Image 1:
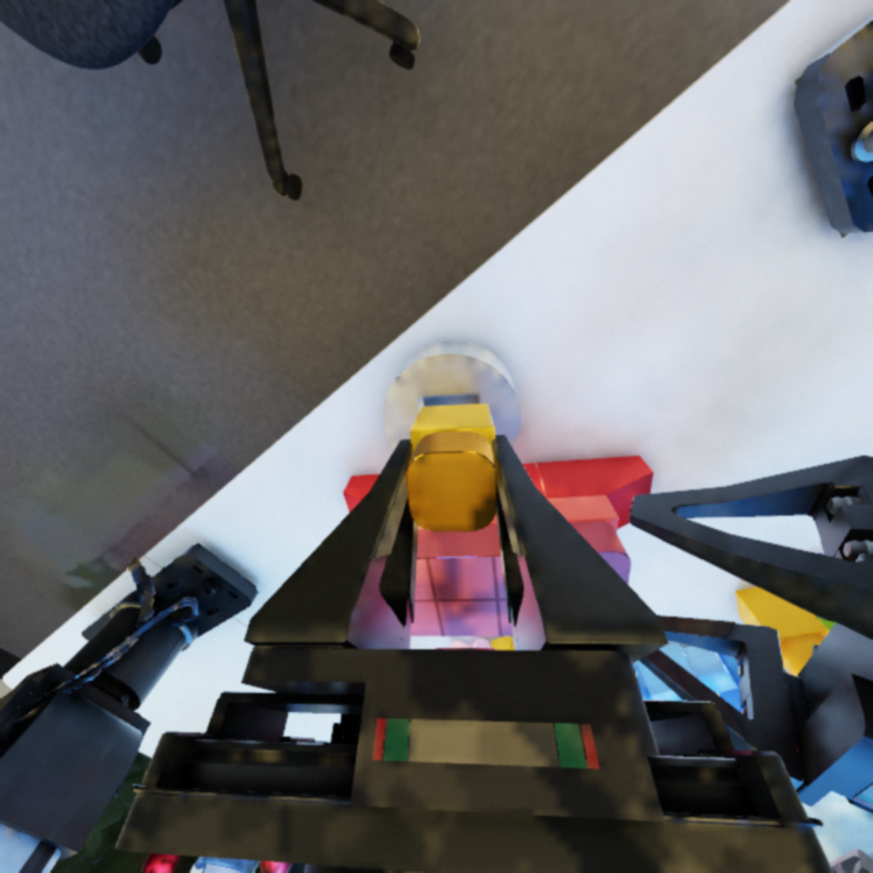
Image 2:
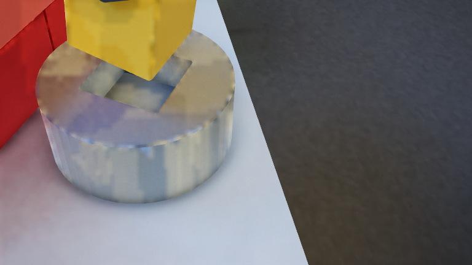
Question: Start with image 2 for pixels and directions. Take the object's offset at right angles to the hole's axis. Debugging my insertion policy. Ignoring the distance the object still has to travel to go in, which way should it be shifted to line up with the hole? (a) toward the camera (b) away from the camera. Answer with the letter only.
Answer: b
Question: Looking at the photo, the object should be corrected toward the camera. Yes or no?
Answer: No
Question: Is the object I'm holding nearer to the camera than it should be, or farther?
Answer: It's nearer than it should be.
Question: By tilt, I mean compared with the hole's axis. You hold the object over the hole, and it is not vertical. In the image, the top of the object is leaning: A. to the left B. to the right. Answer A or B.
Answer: B
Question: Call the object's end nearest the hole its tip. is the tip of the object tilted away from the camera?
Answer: yes
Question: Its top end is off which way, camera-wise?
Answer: Toward the camera.
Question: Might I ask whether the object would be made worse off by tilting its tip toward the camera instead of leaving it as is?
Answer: No
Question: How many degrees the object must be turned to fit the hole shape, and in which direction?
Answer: 2° counterclockwise
